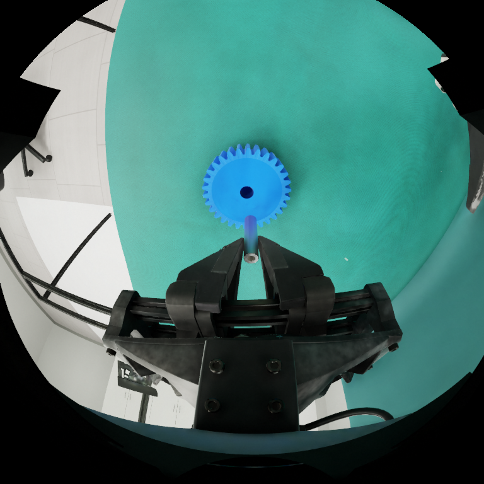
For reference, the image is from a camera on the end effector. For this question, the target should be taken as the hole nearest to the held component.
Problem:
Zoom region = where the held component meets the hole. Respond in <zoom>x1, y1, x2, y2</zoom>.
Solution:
<zoom>200, 170, 300, 270</zoom>
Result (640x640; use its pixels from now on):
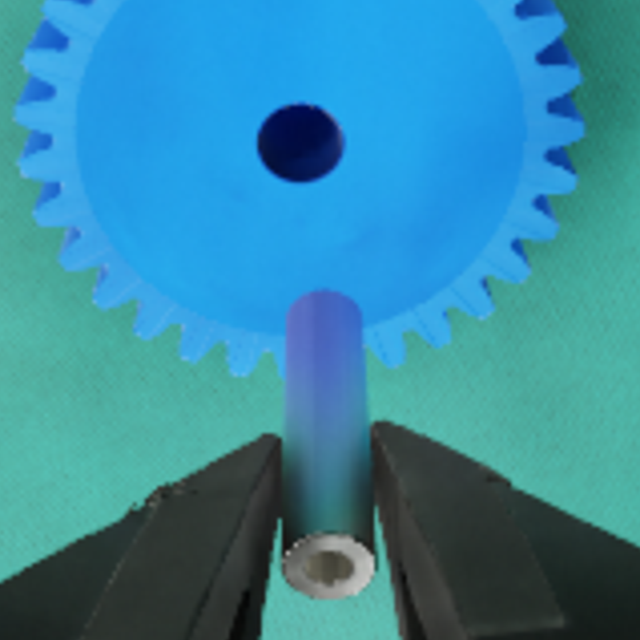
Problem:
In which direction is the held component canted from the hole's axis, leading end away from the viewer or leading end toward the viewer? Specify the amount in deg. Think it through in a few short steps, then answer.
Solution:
Leading end at (324, 320)
50 mm back along its center line: (328, 549)
If it were straight, that would be at (335, 533)
The difference has a component of 16.2 px away from the viewer
At about 6.02 px/mm, that's 16.2 / 6.02 = 2.7 mm
Its back end leans asin(2.7 / 50) = 3° that way, so its leading end points toward the viewer
=> Toward, 3 deg
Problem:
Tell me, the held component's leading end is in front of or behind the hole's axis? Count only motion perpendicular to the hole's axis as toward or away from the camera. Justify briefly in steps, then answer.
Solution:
Leading end at (324, 320), hole at (300, 144)
Gap along the axis ≈ 27.7 mm
Pushed straight in, it lands at (319, 238)
Its miss has a component of 95.2 px away from the viewer
Scale that way ≈ 5.24 px/mm
Offset = 95.2 / 5.24 = 18.2 mm
=> Behind
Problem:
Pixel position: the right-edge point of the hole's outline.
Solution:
(342, 142)
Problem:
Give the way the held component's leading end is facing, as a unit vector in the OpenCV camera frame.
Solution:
[0.02, -0.66, 0.75]
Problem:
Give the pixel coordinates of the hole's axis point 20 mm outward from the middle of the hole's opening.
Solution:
(302, 195)
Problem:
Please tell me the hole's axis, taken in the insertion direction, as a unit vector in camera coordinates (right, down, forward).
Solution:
[0.01, -0.62, 0.79]
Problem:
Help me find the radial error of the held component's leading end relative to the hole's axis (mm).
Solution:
18.3 mm
